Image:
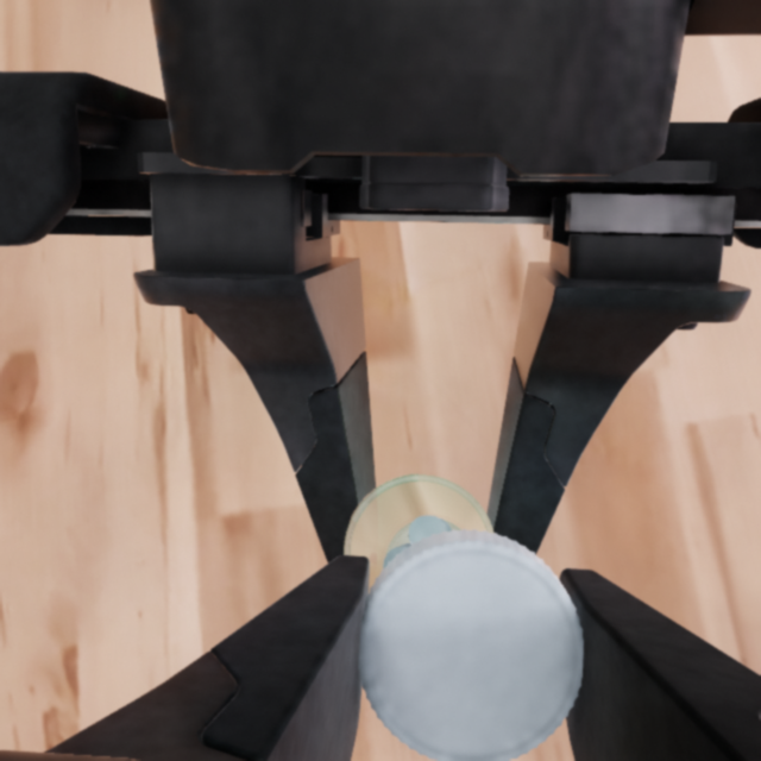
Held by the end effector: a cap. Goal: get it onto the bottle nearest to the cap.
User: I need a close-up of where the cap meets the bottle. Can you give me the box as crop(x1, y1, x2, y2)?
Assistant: crop(220, 320, 640, 740)
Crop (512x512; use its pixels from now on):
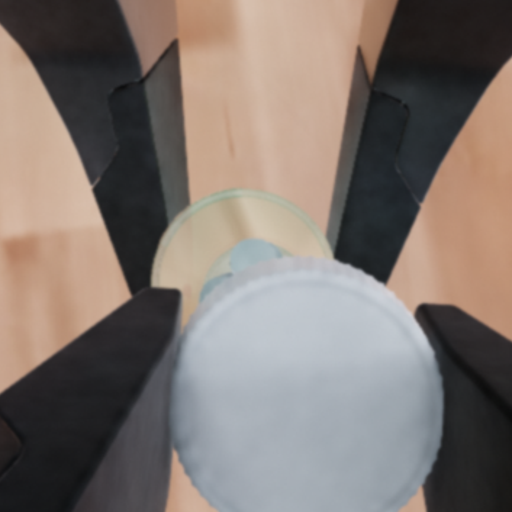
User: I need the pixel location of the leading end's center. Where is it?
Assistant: (301, 385)
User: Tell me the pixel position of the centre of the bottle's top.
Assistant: (243, 281)
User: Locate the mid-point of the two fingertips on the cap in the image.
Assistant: (294, 347)
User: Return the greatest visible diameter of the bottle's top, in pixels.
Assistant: 192 px
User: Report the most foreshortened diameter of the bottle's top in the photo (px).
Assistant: 185 px
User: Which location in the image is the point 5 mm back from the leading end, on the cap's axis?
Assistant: (304, 402)
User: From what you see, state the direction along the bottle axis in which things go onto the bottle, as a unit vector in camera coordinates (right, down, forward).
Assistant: [0.08, 0.26, 0.96]
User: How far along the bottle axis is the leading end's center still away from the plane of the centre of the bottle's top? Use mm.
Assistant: Can't tell exactly when looking along the axis: roughly 15 to 28 mm. A look from the side would settle it.
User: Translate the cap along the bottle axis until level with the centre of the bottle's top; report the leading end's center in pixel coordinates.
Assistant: (297, 378)
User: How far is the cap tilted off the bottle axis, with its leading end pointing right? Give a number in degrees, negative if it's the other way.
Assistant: -2.0
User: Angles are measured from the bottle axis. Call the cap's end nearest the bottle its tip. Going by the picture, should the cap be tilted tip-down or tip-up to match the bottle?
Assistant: tip-down
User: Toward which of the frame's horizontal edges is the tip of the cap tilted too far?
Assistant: Toward the top edge
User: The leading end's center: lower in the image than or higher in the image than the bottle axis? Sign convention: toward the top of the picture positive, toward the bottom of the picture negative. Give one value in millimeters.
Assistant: -11
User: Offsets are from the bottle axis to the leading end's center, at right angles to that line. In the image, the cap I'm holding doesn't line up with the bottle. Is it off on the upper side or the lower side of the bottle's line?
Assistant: lower
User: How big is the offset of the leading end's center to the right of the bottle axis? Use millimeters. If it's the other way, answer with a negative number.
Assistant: 6
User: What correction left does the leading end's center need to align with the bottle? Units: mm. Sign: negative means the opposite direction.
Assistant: 6
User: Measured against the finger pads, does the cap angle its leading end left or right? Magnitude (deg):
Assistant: right, 0.4 deg
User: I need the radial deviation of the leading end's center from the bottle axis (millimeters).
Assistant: 13 mm
